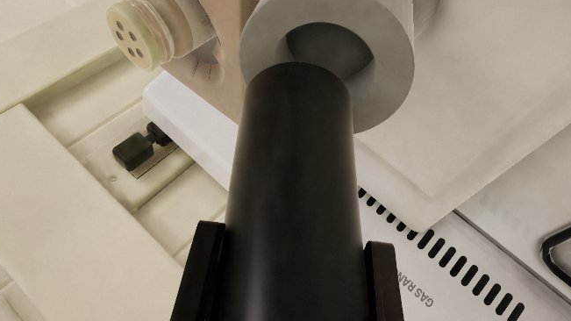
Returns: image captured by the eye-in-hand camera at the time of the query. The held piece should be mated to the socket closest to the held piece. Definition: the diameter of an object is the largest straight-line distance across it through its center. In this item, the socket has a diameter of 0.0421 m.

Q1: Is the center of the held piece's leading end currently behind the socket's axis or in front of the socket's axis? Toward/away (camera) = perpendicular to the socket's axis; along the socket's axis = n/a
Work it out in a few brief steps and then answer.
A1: Leading end at (297, 106), socket at (323, 70)
Gap along the axis ≈ 18.8 mm
Pushed straight in, it lands at (305, 78)
Its miss has a component of 12.5 px away from the viewer
Scale that way ≈ 2.05 px/mm
Offset = 12.5 / 2.05 = 6.1 mm
So: Behind
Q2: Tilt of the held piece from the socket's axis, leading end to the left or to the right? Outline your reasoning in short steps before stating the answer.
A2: Leading end at (297, 106)
50 mm back along its center line: (291, 214)
If it were straight, that would be at (264, 208)
The difference has a component of 27.6 px to the right
At about 3.41 px/mm, that's 27.6 / 3.41 = 8.1 mm
Its rear end leans asin(8.1 / 50) = 9° that way, so its leading end points to the left
So: Left
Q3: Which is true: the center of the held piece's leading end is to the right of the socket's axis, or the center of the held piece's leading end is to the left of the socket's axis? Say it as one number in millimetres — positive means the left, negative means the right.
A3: 5.8
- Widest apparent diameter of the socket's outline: 105 px
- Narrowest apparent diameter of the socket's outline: 89 px
